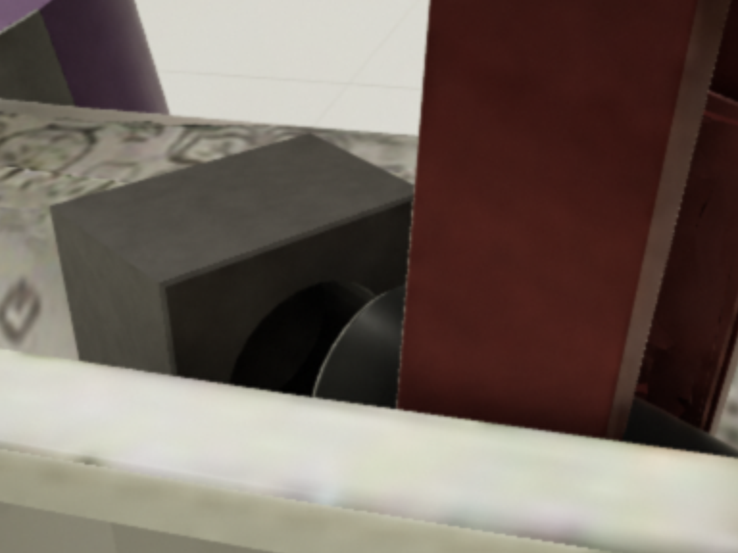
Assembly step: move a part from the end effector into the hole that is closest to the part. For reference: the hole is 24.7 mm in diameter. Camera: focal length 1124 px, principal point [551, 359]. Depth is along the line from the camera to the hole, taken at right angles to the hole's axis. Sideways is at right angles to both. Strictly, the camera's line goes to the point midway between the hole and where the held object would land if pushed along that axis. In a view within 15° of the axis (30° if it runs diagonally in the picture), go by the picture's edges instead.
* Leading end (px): [367, 367]
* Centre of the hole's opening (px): [314, 373]
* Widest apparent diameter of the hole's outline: 200 px
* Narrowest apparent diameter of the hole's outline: 137 px
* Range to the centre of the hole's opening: 14.3 cm
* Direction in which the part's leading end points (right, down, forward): [-0.84, -0.44, 0.31]
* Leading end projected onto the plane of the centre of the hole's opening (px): [318, 334]
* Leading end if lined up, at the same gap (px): [362, 406]
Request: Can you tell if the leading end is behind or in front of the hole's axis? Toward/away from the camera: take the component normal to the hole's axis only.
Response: In front
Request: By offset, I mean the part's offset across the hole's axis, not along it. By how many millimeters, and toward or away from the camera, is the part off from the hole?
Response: 3 mm toward the camera.
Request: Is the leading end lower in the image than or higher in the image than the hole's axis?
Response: Higher
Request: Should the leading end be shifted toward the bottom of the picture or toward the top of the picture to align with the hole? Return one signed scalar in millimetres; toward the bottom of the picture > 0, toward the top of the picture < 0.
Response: 4
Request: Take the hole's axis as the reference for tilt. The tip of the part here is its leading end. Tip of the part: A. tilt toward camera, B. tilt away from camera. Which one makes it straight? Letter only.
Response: B
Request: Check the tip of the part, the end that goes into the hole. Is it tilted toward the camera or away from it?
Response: Toward the camera
